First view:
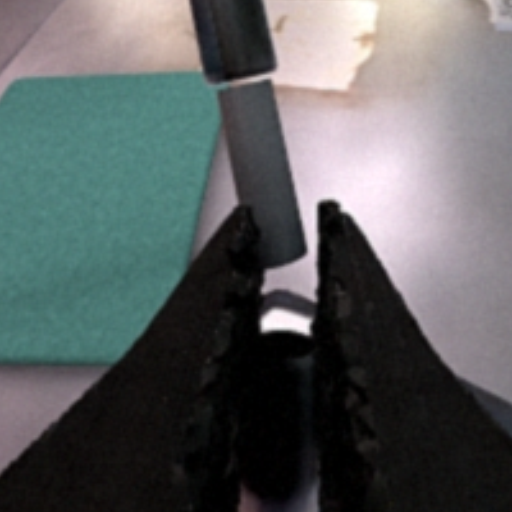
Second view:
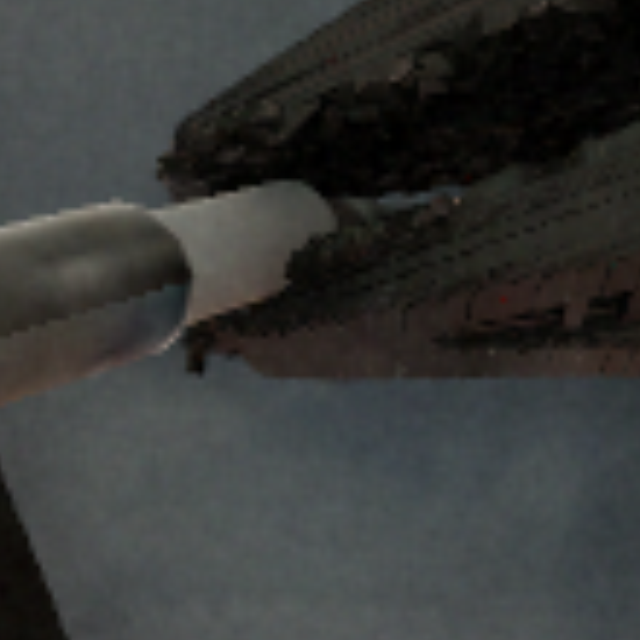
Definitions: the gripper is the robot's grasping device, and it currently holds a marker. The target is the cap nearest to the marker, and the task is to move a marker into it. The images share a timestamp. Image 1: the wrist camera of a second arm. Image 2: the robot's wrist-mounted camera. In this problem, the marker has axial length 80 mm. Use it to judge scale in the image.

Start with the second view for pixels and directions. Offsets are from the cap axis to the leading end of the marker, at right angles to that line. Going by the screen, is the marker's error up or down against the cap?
The error is up on the screen.
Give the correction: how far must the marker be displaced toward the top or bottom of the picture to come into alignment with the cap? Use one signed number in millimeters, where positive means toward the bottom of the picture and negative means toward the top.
+1.2 mm
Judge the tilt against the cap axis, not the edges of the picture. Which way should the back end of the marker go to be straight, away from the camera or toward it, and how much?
Away from the camera, 8 degrees.
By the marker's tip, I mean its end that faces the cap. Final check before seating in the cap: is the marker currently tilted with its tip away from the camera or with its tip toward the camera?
It is tilted with its tip 8° away from the camera.
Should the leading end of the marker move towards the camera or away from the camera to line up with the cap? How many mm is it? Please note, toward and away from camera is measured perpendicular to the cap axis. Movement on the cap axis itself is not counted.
away, 3.4 mm
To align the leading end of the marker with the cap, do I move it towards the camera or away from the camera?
away
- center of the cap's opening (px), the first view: (282,344)
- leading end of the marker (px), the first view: (279,258)
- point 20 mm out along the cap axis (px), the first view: (288,189)
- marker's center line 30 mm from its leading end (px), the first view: (234,38)
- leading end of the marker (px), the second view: (287,233)
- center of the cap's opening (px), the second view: (325,258)
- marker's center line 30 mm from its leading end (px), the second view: (82,292)
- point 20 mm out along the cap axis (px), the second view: (185,228)
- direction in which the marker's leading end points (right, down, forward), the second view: [0.62, -0.11, 0.78]
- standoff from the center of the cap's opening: 11.8 mm
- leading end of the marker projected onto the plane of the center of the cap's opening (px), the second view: (366,251)
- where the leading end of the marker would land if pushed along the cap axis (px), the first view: (275,356)
